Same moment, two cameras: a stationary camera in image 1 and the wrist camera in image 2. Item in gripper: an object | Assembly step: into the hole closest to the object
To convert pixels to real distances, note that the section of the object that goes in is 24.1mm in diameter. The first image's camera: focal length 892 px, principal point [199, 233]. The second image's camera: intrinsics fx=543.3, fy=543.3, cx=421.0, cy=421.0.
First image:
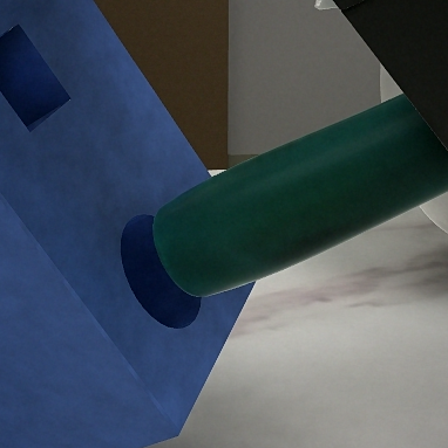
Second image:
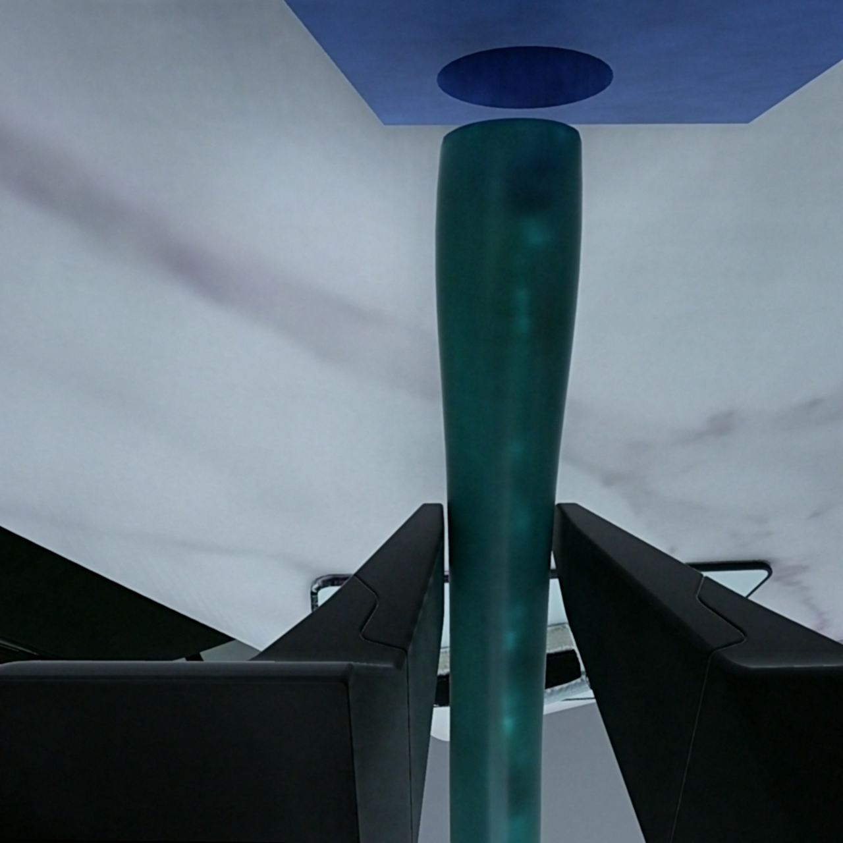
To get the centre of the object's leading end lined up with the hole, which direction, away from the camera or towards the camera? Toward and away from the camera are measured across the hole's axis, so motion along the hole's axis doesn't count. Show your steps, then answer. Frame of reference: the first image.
The first image: leading end at [181, 252], hole at [162, 270]
The second image: leading end at [509, 133], hole at [523, 82]
Let g be the gap along the axis, d the offset away from the first image's camera, and s the offset downward in the first image
s ≈ -1.9 mm
In the first image it looks 5.4 mm out along the axis: 0.83 g + 0.56 d = 5.4
In the second image it looks -1.5 mm across the axis (right is positive): 0.95 d - 0.31 s = -1.5
Solving: g = 8.0 mm, d = -2.2 mm
Final answer: away
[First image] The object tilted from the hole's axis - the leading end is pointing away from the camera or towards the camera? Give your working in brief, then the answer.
If it were straight, the object would be seen about 57° from end-on
It's seen about 61° from end-on
Its rear end leans 61 - 57 = 4° away from the camera, so its leading end points towards the camera
Final answer: towards
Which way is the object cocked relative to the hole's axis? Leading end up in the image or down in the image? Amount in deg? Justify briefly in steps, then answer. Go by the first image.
Leading end at [181, 252]
50 mm back along its center line: [386, 154]
If it were straight, that would be at [383, 158]
The difference has a component of 2.5 px up in the image
At about 5.23 px/mm, that's 2.5 / 5.23 = 0.5 mm
Its rear end leans asin(0.5 / 50) = 1° that way, so its leading end points down in the image
Final answer: 1 deg down
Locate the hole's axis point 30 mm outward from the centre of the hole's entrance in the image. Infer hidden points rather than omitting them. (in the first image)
[271, 220]
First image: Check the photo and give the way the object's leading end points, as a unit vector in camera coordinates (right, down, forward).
[-0.79, 0.39, 0.47]
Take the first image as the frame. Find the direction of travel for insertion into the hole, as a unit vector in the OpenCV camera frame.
[-0.77, 0.37, 0.52]
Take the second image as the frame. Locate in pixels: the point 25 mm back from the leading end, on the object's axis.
[506, 295]
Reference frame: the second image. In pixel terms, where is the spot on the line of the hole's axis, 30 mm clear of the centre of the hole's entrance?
[508, 277]
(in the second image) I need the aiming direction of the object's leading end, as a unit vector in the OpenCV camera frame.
[-0.02, -0.97, -0.25]
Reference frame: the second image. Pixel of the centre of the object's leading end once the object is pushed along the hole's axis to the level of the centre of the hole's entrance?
[513, 76]
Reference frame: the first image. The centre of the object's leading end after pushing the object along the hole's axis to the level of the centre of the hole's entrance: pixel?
[154, 265]
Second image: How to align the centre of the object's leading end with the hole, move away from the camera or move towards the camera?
away
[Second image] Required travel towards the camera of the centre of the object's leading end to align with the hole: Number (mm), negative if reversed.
-2.5
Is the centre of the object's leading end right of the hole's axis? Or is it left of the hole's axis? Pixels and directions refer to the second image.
left
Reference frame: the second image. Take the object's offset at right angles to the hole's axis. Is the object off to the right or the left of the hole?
It's off to the left.
